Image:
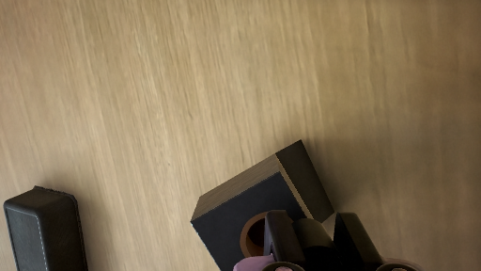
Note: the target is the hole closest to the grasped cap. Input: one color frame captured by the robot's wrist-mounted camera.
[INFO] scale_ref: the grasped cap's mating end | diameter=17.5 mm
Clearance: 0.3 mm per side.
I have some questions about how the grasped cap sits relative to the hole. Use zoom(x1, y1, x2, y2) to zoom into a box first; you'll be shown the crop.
zoom(160, 61, 370, 271)
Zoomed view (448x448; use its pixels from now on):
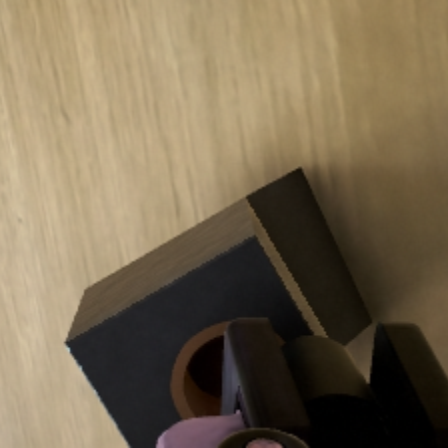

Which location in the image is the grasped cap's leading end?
(309, 377)

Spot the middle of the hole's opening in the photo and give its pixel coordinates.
(236, 384)

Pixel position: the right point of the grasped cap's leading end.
(356, 368)

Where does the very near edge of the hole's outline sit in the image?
(225, 334)

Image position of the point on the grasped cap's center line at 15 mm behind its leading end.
(325, 424)

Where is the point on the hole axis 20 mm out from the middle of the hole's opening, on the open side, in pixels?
(240, 430)

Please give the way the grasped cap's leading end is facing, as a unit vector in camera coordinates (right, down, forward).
[-0.04, -0.28, 0.96]

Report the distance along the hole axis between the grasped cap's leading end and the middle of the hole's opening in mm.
7.8 mm

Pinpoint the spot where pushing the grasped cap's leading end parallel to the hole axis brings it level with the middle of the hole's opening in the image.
(305, 362)

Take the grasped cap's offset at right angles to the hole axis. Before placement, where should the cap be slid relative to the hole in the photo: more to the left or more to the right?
It should be slid more to the left.

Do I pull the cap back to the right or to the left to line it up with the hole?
left

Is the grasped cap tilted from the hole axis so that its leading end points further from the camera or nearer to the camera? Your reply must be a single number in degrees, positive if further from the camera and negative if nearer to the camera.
-8

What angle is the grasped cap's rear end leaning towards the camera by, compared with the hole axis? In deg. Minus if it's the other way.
-8

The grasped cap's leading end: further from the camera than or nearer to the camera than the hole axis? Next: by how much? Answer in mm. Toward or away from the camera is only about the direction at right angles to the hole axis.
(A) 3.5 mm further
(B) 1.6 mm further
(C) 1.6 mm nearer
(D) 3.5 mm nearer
C

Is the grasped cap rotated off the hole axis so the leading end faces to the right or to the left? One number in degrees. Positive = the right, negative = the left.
-2

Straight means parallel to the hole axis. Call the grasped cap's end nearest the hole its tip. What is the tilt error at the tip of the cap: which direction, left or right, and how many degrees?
Left, 2°
